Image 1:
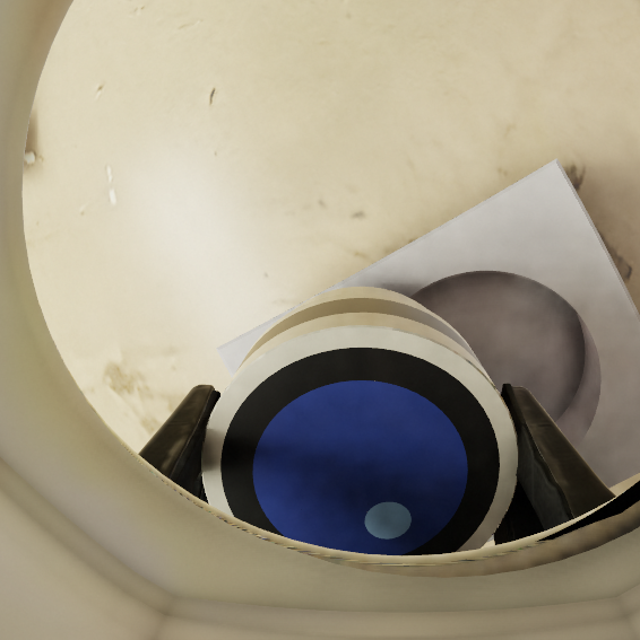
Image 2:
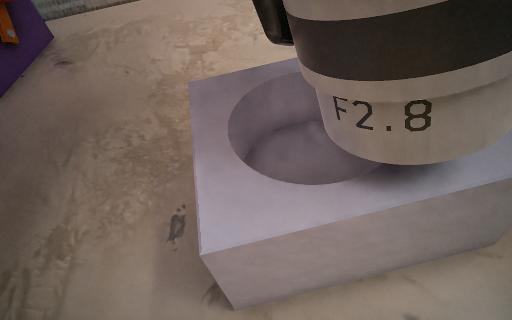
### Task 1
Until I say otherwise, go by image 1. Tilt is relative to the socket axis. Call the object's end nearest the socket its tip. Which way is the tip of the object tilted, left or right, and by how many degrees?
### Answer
Left, 13 degrees

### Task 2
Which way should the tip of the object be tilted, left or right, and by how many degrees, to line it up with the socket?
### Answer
Right, 13 degrees

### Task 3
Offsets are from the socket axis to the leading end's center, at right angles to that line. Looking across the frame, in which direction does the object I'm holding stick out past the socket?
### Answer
To the left.

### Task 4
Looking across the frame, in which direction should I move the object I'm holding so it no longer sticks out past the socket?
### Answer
To the right.

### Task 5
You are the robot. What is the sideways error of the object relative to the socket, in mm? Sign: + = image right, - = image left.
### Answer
-28.6 mm
